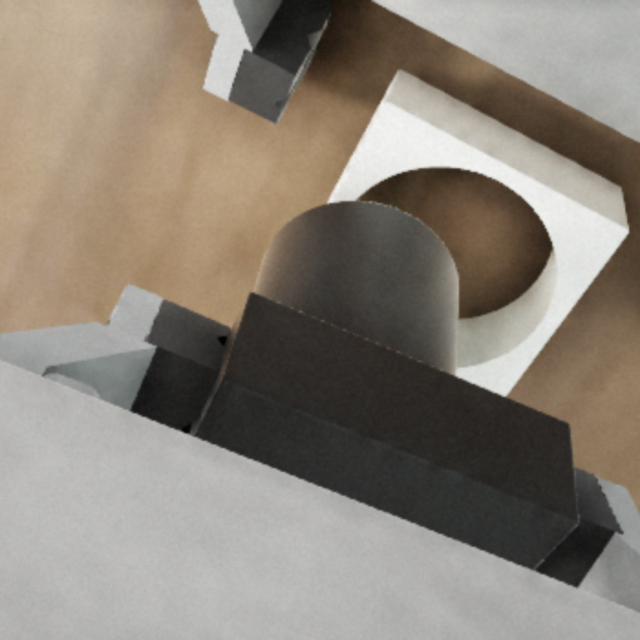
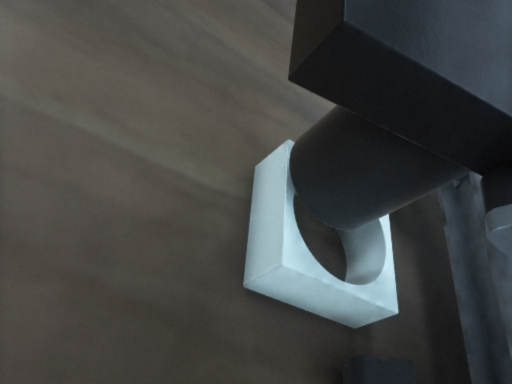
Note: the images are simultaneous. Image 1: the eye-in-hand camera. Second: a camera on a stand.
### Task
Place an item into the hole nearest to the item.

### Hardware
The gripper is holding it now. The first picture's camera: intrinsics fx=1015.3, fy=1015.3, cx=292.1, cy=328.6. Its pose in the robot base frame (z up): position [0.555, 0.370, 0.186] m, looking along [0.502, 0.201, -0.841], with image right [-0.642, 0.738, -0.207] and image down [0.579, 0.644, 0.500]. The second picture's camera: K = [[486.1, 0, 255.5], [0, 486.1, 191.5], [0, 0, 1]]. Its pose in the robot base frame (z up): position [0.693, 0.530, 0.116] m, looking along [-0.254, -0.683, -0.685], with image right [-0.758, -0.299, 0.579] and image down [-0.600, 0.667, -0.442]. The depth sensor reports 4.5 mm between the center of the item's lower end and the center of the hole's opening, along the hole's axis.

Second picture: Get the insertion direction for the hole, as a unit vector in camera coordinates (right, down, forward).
[-0.58, 0.44, 0.69]
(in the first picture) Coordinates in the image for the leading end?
(358, 284)
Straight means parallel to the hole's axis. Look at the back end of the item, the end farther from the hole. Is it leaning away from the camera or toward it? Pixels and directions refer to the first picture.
Away
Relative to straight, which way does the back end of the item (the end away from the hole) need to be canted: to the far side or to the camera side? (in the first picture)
Camera side
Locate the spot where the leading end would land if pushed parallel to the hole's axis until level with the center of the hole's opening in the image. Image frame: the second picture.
(325, 184)
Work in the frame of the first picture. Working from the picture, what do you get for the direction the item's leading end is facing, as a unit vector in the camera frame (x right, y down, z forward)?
[0.15, -0.62, 0.77]
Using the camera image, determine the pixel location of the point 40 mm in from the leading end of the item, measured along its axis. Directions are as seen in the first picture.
(333, 439)
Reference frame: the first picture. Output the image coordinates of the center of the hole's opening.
(440, 273)
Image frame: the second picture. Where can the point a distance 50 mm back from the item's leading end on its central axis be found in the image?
(458, 96)
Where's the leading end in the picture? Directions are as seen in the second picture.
(334, 178)
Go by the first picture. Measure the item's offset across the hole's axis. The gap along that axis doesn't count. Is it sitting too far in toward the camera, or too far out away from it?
Too far out away from it
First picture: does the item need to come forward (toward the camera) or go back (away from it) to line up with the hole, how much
forward, 4 mm
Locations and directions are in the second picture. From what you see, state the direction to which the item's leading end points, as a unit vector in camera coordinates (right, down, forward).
[-0.48, 0.38, 0.79]
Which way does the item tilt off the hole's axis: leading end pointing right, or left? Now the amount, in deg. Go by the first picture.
left, 4.7°
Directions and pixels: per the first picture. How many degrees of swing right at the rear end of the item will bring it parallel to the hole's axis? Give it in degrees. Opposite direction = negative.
-4.7
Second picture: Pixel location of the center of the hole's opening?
(342, 224)
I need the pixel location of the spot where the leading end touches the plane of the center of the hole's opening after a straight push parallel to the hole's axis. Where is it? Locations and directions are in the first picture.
(362, 273)
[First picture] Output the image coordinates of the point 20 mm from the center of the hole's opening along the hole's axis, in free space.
(430, 328)
